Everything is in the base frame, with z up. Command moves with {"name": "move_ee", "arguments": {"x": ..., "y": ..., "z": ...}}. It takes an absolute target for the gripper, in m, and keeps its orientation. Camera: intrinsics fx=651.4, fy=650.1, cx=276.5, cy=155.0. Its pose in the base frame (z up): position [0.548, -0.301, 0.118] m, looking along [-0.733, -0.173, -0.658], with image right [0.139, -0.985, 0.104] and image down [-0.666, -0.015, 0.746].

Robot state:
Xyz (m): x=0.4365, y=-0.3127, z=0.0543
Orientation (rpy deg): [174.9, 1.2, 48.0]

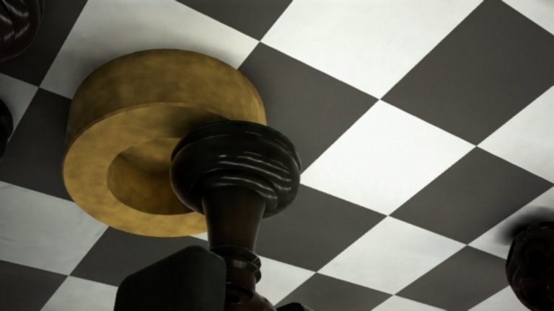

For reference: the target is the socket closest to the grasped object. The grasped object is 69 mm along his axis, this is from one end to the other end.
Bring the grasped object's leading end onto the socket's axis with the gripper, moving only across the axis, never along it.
{"name": "move_ee", "arguments": {"x": 0.4186, "y": -0.2981, "z": 0.0543}}

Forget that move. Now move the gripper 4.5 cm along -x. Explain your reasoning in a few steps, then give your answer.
Now at x=0.4365, y=-0.3127, z=0.0543
Move by x=-0.0450, y=0.0000, z=0.0000
x: 0.4365 - 0.0450 = 0.3915
y: -0.3127 + 0.0000 = -0.3127
z: 0.0543 + 0.0000 = 0.0543
Answer: {"name": "move_ee", "arguments": {"x": 0.3915, "y": -0.3127, "z": 0.0543}}
